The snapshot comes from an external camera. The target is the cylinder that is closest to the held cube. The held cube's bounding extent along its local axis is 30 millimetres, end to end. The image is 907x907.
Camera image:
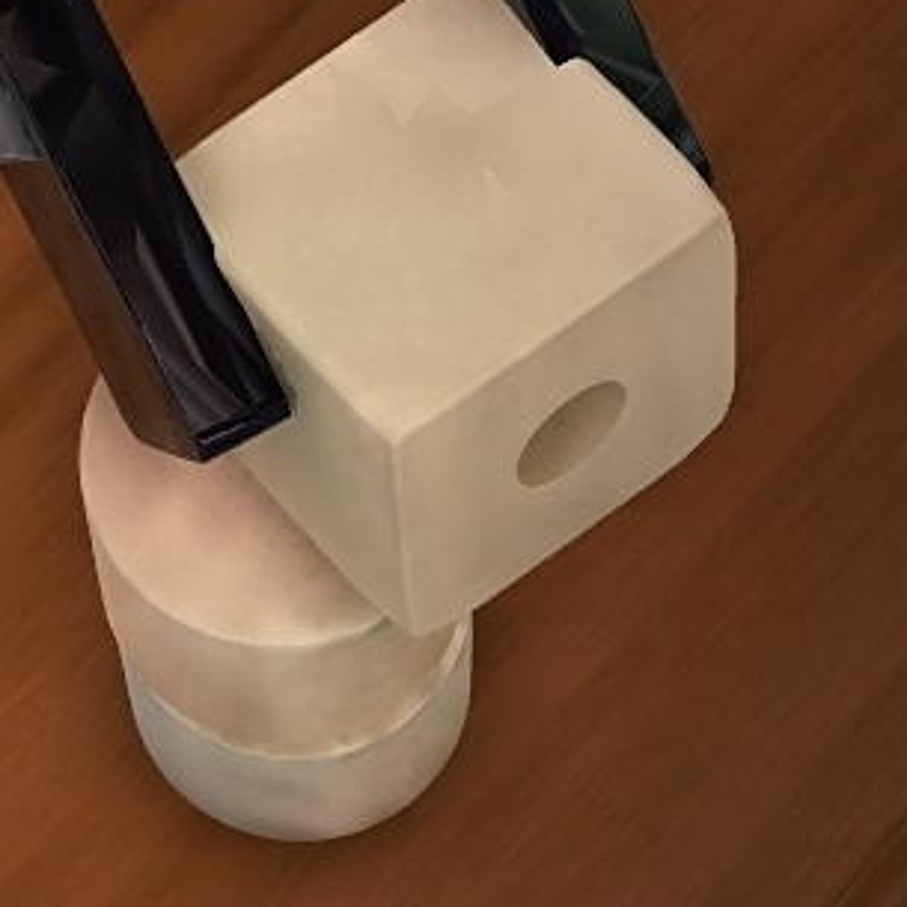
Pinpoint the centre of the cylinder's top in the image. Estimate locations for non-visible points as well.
(274, 455)
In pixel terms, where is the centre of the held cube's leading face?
(455, 410)
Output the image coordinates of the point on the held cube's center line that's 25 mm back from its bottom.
(440, 227)
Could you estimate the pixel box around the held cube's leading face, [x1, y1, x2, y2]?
[178, 176, 737, 658]
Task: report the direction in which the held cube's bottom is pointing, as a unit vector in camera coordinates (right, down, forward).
[0.10, 0.53, 0.84]
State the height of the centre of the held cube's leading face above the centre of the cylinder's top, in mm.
7 mm
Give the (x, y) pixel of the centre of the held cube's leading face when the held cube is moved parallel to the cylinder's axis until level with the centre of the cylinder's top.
(454, 437)
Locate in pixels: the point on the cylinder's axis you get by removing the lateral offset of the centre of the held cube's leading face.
(273, 429)
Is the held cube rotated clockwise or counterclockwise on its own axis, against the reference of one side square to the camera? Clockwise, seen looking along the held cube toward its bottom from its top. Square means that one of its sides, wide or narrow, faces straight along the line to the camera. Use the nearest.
Counterclockwise
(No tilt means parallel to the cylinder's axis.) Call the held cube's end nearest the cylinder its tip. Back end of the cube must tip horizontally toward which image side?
Right
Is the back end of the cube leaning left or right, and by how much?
Left, 4°
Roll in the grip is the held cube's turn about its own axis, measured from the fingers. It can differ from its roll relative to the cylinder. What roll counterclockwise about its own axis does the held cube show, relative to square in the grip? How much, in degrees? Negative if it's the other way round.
7
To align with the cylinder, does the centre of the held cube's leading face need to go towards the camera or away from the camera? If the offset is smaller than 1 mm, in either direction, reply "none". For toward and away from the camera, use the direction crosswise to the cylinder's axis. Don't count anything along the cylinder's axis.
Towards
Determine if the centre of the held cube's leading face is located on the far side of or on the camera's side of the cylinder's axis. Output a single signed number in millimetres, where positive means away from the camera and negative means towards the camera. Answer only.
2
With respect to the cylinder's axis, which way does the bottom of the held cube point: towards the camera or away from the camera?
Towards
